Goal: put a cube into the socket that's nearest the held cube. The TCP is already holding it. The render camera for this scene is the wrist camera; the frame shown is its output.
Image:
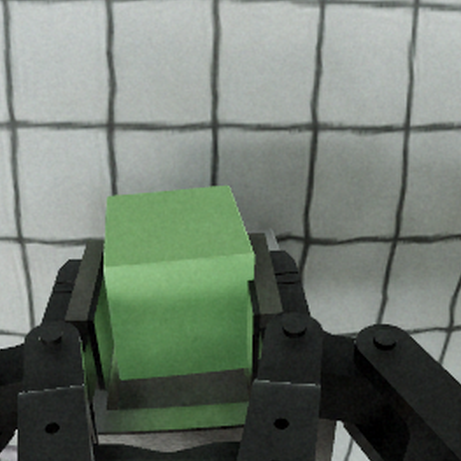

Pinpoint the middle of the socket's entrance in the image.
(179, 358)
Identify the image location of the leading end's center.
(180, 330)
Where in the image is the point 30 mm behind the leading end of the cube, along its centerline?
(174, 240)
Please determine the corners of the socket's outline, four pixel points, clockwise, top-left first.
(117, 322), (240, 314), (256, 401), (106, 410)
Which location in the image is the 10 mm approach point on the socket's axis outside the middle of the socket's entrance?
(177, 330)
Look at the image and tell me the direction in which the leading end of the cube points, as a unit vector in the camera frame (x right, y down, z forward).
[0.08, 0.91, 0.41]
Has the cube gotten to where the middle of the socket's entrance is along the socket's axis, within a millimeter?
No
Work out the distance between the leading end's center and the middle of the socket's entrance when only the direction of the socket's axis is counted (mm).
7 mm
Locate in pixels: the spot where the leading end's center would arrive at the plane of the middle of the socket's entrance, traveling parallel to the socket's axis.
(182, 349)
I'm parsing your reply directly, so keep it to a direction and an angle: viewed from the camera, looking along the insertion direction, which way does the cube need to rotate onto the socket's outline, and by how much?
clockwise 3°
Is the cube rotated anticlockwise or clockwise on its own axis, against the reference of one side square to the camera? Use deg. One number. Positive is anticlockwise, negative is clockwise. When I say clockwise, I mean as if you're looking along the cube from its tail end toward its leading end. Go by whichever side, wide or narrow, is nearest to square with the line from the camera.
2
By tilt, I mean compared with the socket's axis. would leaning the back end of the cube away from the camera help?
yes
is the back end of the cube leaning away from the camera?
no
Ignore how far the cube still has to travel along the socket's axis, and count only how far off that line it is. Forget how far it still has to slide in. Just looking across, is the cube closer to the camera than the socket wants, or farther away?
farther away
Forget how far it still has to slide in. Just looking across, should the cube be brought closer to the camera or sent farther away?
closer
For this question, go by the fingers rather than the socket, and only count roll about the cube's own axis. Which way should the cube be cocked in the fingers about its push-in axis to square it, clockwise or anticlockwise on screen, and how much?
clockwise, 6°
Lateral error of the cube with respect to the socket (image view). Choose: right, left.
Right
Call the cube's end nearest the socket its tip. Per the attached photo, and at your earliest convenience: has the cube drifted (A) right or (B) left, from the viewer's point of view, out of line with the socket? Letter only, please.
A
